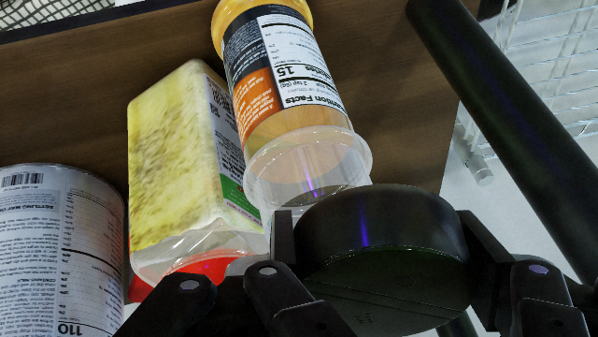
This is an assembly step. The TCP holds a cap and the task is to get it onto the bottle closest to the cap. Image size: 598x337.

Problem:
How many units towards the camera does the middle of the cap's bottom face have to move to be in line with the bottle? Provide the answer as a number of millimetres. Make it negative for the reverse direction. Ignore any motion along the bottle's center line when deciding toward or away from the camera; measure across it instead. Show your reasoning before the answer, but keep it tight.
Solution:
Leading end at [374, 238], bottle at [310, 181]
Gap along the axis ≈ 42.0 mm
Pushed straight on, it lands at [339, 146]
Its miss has a component of 23.6 px towards the camera
Scale that way ≈ 1.56 px/mm
Offset = 23.6 / 1.56 = 15.1 mm
So: -15.1
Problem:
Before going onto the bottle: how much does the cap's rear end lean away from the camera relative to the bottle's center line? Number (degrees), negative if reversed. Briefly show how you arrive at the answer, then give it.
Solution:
If it were straight, the cap would be seen about 62° from end-on
It's seen about 56° from end-on
Its rear end leans 62 - 56 = 6° towards the camera, so its leading end points away from the camera
So: -6
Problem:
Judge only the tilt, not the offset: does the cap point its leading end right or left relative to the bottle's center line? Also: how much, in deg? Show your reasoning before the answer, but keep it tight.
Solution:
Leading end at [374, 238]
20 mm back along its center line: [382, 293]
If it were straight, that would be at [396, 293]
The difference has a component of 12.8 px left
At about 3.32 px/mm, that's 12.8 / 3.32 = 3.9 mm
Its rear end leans asin(3.9 / 20) = 11° that way, so its leading end points right
So: 11 degrees right
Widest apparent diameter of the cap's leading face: 169 px
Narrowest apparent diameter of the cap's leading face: 96 px
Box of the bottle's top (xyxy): [248, 136, 371, 218]
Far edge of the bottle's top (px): [323, 213]
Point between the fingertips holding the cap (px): [369, 233]
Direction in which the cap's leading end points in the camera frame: [-0.02, -0.73, 0.68]
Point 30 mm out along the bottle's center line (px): [330, 243]
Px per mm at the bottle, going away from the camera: 1.5
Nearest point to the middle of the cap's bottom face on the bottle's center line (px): [339, 271]
